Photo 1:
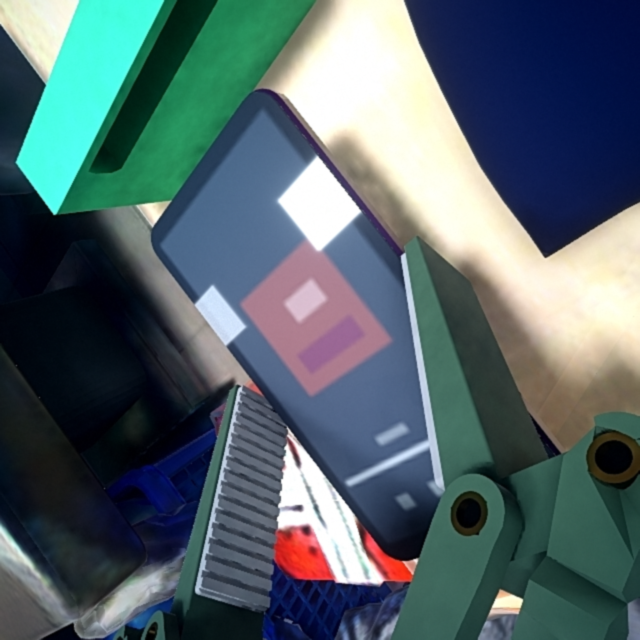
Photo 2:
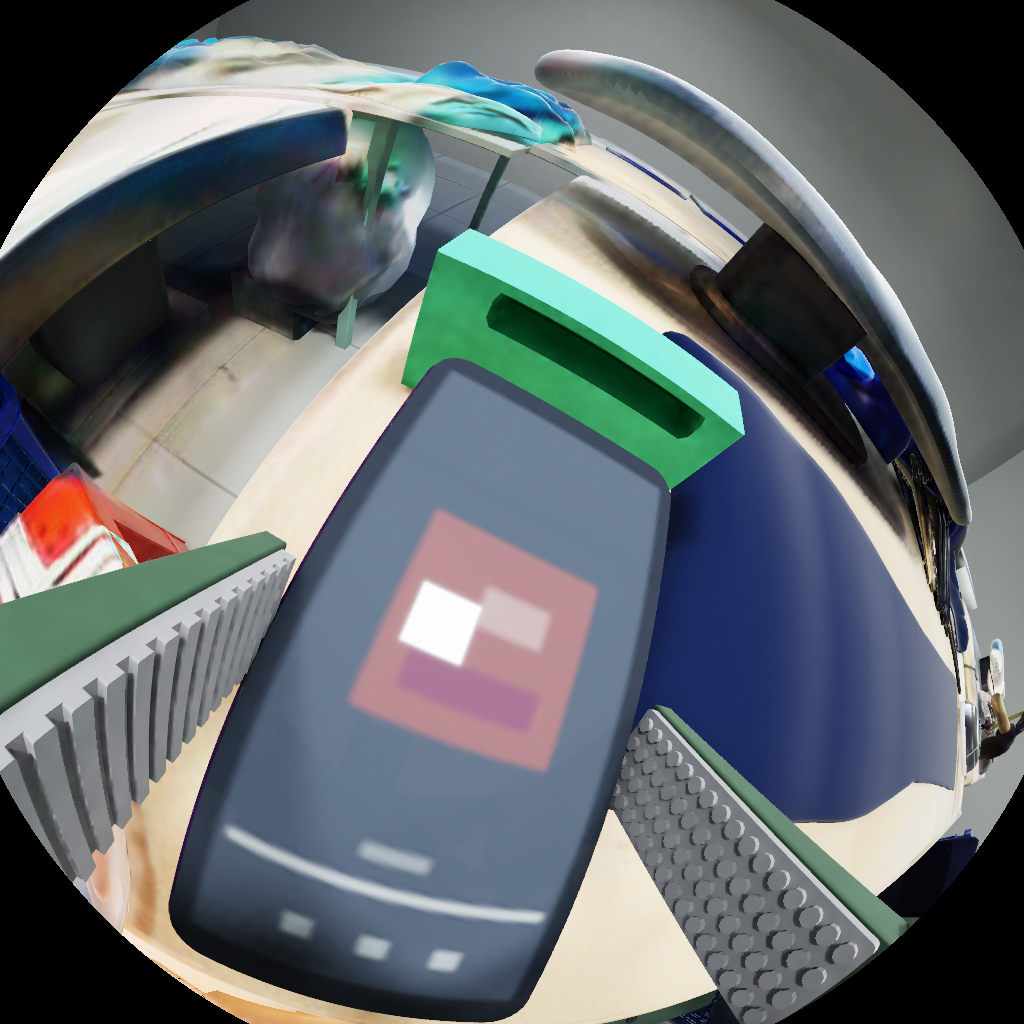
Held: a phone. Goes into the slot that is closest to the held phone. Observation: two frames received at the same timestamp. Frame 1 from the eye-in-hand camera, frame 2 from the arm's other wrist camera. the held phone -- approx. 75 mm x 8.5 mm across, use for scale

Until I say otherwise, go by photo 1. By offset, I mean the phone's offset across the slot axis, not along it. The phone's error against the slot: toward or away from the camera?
Away
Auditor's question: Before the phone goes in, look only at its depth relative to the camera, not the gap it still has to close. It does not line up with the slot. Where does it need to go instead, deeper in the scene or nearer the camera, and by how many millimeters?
Nearer the camera, 5.5 mm
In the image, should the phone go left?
No
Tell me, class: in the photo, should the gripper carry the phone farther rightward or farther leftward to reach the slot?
It should carry it farther rightward.
